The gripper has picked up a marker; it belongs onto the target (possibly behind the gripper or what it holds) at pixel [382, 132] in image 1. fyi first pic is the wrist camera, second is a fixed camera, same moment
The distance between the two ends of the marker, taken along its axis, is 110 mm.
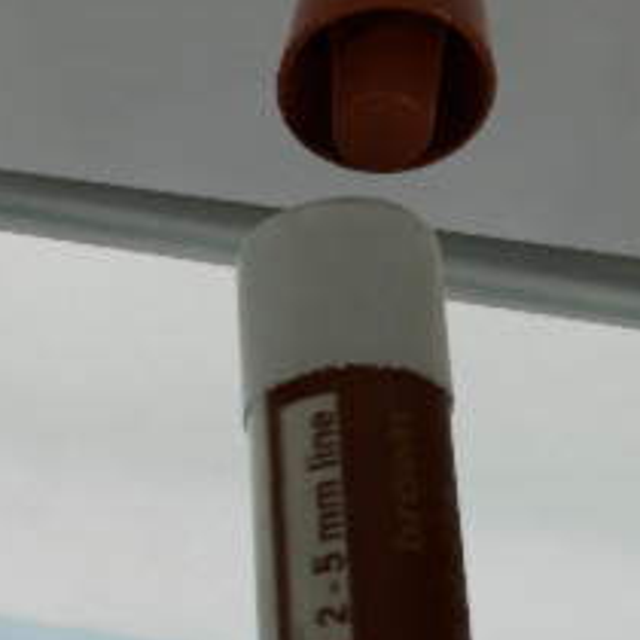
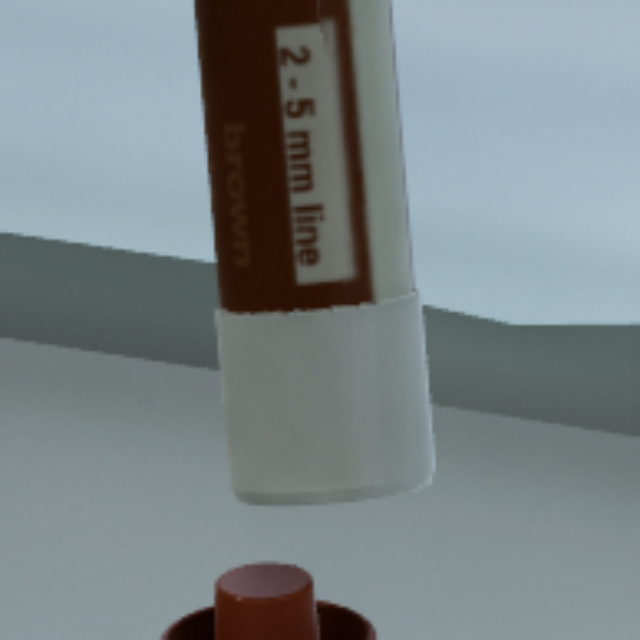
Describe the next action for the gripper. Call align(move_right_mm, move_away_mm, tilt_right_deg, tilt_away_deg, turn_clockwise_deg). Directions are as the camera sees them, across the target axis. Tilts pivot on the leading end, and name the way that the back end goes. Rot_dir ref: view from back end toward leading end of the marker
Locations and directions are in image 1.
align(3.2, -9.5, -7, -13, 0)
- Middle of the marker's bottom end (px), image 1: (335, 251)
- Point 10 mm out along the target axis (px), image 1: (377, 212)
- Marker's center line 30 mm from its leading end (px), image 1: (359, 557)
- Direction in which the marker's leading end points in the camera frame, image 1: [0.02, -0.91, 0.42]
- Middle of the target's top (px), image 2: (263, 580)
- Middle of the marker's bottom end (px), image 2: (334, 491)
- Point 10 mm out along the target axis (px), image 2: (257, 471)
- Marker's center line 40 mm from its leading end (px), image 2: (292, 32)
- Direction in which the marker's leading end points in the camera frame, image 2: [0.09, 0.99, 0.07]
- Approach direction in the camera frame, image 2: [0.05, 0.95, 0.32]
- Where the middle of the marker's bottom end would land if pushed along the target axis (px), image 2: (336, 541)
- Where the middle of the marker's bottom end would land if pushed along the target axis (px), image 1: (338, 215)
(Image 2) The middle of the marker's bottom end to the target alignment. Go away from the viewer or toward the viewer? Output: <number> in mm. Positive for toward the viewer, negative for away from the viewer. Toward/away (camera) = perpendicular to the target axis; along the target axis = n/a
7.7
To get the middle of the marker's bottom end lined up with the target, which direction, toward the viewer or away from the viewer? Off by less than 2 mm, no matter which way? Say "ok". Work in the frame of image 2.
Toward
